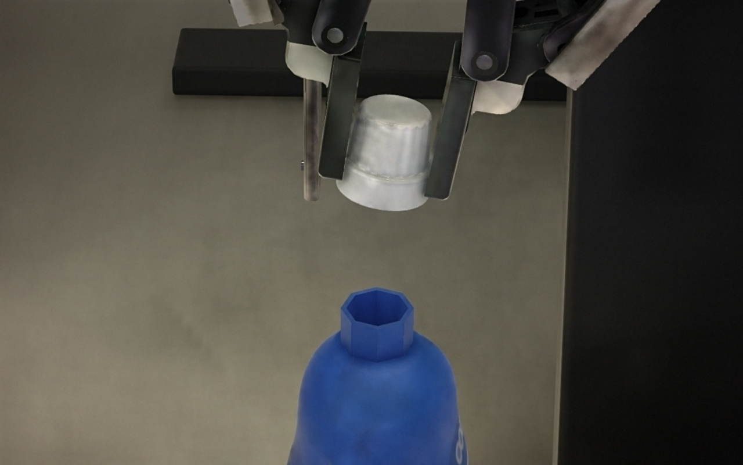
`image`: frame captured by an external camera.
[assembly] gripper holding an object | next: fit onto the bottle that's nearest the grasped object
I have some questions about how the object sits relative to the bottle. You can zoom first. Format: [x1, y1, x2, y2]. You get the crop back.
[170, 0, 560, 390]
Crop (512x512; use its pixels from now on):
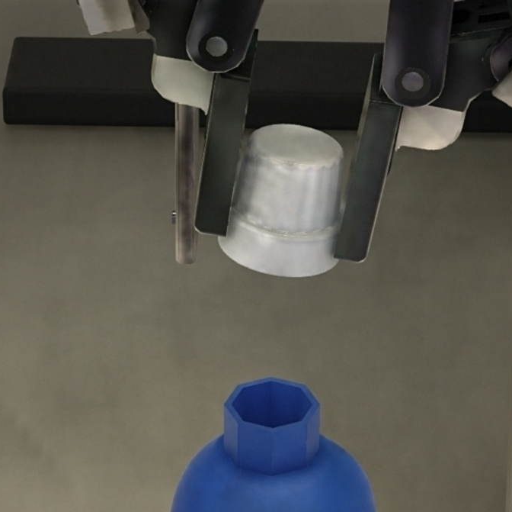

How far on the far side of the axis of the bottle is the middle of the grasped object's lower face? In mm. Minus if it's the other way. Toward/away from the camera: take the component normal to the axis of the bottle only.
3

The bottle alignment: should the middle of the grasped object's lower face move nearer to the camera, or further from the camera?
nearer

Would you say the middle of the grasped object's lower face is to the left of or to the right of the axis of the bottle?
right

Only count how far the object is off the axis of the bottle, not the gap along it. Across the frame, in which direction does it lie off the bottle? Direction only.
right

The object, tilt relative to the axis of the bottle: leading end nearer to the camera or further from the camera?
nearer

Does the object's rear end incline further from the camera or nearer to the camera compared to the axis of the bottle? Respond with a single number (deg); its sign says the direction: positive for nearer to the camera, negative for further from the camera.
-4
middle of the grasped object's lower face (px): (278, 248)
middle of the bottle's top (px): (271, 403)
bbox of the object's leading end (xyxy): [217, 219, 339, 278]
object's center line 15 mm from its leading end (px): (290, 182)
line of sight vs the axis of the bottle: 55°
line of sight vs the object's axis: 63°
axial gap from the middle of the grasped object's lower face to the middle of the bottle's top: 36 mm
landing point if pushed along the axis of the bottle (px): (278, 396)
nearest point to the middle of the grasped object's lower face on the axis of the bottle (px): (271, 255)
